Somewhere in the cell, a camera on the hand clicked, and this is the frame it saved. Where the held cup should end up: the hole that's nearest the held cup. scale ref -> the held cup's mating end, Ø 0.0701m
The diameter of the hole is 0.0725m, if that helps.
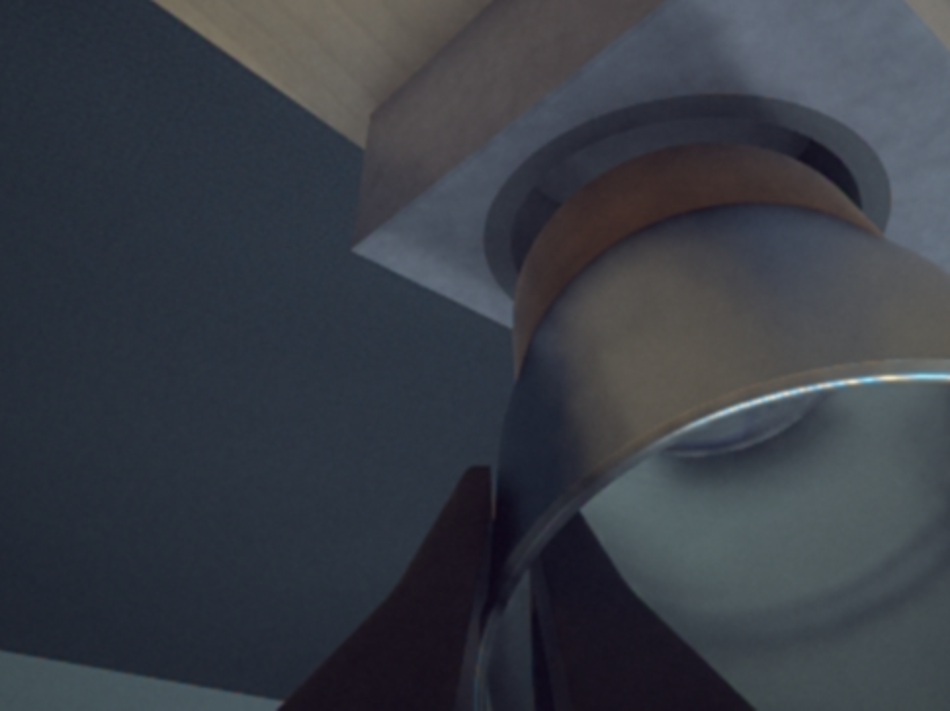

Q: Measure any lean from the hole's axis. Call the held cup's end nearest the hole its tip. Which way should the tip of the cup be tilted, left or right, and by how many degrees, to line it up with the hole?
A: Right, 6.8 degrees
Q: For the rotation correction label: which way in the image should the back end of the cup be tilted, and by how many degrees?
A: Left, 6.8°
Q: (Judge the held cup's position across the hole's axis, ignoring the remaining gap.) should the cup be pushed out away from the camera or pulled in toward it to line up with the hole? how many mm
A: pushed out away from the camera, 7 mm
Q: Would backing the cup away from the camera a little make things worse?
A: No
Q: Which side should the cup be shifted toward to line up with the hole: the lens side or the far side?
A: the far side
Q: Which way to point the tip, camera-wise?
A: Toward the camera.
